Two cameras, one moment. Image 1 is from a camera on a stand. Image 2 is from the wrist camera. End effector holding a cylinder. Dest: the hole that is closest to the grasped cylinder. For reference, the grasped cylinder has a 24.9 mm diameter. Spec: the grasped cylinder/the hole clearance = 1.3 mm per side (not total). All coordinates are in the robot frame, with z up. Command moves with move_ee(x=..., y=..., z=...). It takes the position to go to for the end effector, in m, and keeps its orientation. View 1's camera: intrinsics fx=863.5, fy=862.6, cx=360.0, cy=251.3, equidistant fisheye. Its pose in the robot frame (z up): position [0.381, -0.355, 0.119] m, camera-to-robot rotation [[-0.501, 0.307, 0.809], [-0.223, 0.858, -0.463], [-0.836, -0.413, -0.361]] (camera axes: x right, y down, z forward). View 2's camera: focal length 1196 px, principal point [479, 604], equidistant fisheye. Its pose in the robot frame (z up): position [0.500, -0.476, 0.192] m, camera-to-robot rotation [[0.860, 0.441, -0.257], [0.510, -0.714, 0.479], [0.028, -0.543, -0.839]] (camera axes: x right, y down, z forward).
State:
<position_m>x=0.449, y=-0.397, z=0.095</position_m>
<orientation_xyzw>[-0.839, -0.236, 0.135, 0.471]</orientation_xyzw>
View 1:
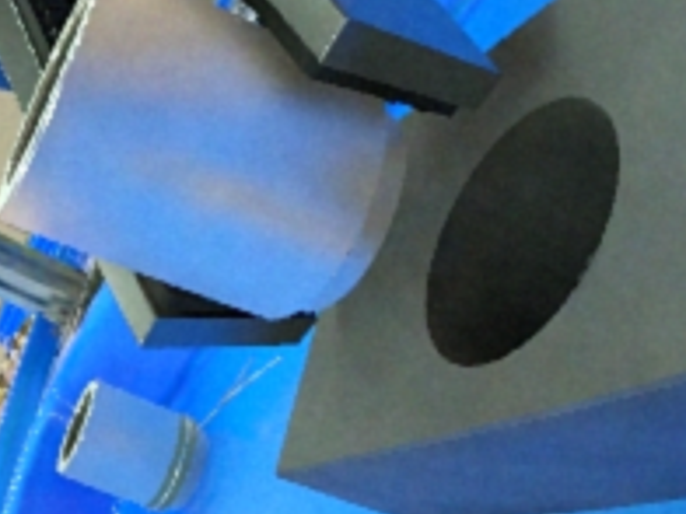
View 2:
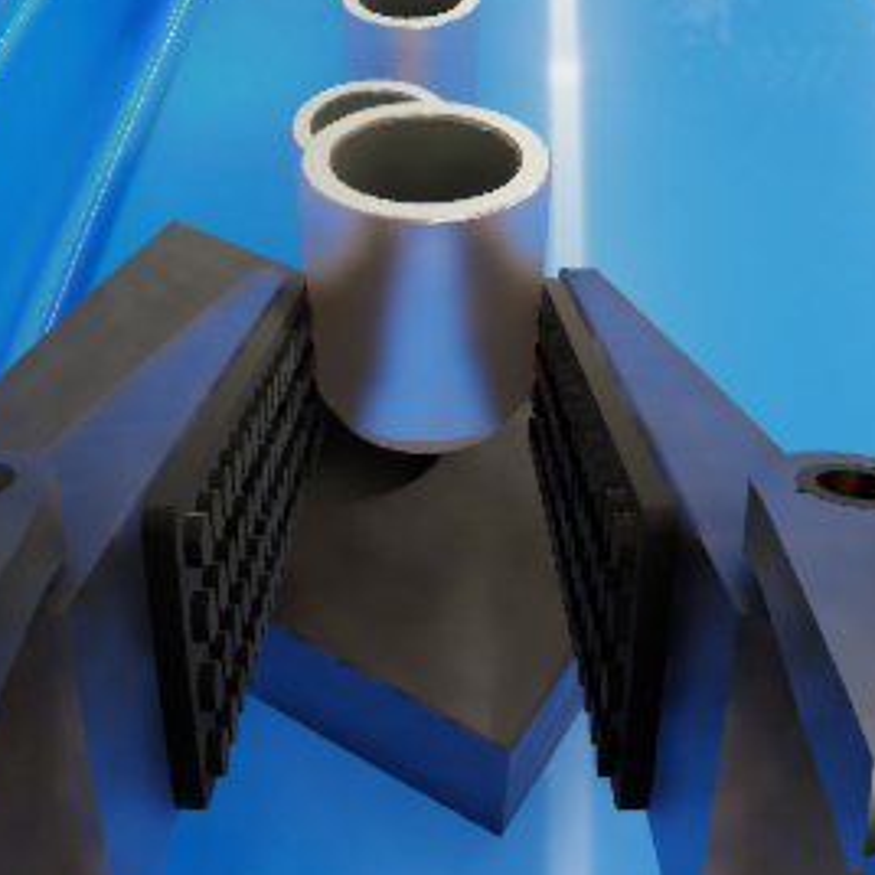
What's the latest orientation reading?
[-0.839, -0.236, 0.135, 0.471]
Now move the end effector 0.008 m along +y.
move_ee(x=0.449, y=-0.389, z=0.095)
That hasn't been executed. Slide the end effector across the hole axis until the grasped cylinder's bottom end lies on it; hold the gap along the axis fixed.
move_ee(x=0.437, y=-0.396, z=0.095)
